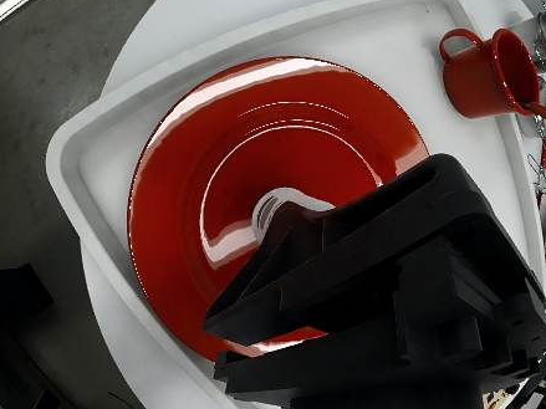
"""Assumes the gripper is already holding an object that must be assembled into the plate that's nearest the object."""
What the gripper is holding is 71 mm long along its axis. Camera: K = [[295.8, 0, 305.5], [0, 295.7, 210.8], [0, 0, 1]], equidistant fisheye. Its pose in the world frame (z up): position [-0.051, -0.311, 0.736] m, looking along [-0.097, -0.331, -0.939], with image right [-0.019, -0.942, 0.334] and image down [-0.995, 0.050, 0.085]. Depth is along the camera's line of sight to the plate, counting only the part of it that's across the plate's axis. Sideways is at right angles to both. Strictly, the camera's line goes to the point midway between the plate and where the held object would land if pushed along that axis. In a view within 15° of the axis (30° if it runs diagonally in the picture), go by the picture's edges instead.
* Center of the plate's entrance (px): [304, 234]
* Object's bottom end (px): [283, 220]
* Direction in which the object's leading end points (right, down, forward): [-0.42, -0.15, 0.89]
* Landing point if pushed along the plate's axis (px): [280, 219]
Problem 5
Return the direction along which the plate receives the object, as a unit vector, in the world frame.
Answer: [0.00, 0.00, -1.00]
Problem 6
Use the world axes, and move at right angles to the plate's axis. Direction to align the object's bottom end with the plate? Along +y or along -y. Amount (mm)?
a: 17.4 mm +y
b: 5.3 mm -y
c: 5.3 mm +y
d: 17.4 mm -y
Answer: d
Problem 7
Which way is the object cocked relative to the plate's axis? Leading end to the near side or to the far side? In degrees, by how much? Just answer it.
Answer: Near side, 7°
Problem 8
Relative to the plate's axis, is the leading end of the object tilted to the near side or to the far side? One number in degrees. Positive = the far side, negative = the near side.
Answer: -7
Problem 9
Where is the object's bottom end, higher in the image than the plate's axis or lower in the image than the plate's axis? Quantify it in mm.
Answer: Higher, 2.9 mm
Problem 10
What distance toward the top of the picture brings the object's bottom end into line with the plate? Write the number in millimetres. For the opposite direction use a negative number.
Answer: -2.9
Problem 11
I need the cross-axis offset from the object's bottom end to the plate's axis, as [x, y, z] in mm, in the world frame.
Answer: [-12.3, -17.4, 0.0]
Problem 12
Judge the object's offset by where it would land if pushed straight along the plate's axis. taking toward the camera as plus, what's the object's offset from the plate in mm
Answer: +21.1 mm
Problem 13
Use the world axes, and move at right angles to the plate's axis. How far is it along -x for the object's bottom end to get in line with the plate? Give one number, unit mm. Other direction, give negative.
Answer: 12.3
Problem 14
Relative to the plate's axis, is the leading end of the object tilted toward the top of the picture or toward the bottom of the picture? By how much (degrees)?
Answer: Up, 1°
